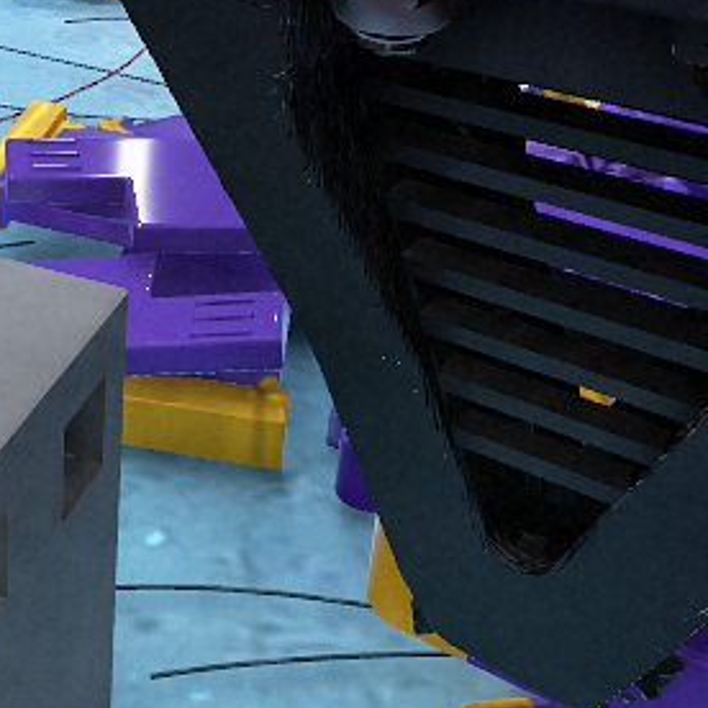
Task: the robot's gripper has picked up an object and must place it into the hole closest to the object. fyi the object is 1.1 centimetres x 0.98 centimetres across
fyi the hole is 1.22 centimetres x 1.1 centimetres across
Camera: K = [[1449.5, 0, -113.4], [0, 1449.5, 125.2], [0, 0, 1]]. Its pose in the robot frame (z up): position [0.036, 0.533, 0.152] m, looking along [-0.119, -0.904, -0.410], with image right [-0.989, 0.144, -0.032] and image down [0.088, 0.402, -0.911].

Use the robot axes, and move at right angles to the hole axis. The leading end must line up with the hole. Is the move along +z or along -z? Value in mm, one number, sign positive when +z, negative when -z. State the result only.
-3.0

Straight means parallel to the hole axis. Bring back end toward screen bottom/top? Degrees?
Toward screen top, 7.1°

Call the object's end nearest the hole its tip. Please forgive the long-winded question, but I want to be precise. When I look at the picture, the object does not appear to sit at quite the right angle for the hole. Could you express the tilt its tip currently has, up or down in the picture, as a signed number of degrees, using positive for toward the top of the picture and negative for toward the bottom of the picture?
+7.1°

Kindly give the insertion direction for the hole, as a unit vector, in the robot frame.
[0.78, -0.62, 0.00]

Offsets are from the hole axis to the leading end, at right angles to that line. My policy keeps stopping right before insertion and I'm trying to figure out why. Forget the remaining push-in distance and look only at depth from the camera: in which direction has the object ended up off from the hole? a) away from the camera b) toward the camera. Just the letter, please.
b

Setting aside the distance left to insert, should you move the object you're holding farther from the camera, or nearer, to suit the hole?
Farther

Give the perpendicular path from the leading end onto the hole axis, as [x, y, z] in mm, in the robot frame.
[-1.9, -2.3, -3.0]

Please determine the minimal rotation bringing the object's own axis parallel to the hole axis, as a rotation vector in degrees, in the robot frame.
[0, 1, 11]

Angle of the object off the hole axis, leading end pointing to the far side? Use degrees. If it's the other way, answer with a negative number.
7.9

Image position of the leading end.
[376, 533]

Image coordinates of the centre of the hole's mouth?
[84, 447]

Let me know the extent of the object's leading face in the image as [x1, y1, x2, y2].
[354, 468, 398, 598]

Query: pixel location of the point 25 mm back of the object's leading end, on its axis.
[661, 660]

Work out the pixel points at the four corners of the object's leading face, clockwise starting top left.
[398, 468], [385, 559], [354, 598], [367, 505]

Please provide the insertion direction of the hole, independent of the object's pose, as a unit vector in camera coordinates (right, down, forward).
[-0.86, -0.18, 0.47]

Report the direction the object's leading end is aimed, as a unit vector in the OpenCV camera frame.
[-0.76, -0.26, 0.60]

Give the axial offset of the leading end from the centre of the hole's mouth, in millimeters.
31.0 mm

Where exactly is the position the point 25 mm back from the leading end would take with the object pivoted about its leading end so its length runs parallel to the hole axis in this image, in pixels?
[672, 624]

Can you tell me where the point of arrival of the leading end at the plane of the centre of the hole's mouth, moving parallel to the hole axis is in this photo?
[73, 439]
